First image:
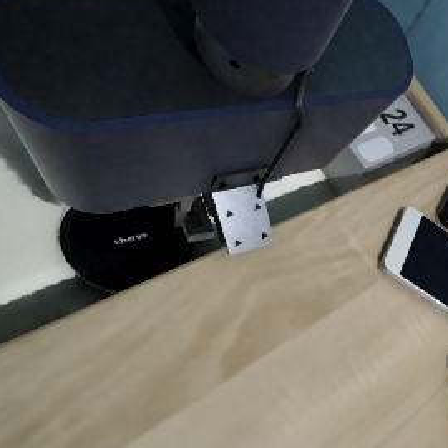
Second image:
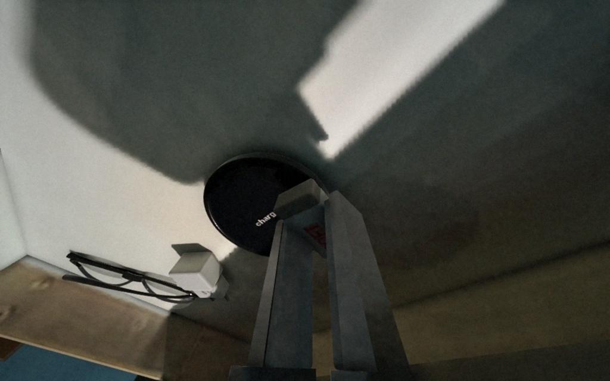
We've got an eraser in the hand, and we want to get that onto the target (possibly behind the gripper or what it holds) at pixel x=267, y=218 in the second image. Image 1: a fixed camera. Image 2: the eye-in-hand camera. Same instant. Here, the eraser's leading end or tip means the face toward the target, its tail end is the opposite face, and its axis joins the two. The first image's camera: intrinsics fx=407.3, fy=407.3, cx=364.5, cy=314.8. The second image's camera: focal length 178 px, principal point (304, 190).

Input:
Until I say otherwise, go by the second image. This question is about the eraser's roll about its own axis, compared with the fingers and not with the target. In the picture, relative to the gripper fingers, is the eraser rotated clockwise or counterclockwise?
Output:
It's rotated clockwise.

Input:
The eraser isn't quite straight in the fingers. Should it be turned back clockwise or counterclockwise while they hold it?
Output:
It should be turned back counterclockwise, 3 degrees.

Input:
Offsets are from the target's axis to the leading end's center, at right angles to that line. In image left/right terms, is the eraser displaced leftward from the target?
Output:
No

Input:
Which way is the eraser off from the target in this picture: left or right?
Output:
right

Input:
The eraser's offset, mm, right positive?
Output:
27.6 mm

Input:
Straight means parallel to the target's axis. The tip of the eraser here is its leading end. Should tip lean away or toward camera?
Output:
away

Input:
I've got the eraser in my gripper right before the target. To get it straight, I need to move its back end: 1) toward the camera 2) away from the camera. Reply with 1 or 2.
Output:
1

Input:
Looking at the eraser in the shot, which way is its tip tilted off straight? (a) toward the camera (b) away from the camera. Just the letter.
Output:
a

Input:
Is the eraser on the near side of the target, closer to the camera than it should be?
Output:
Yes
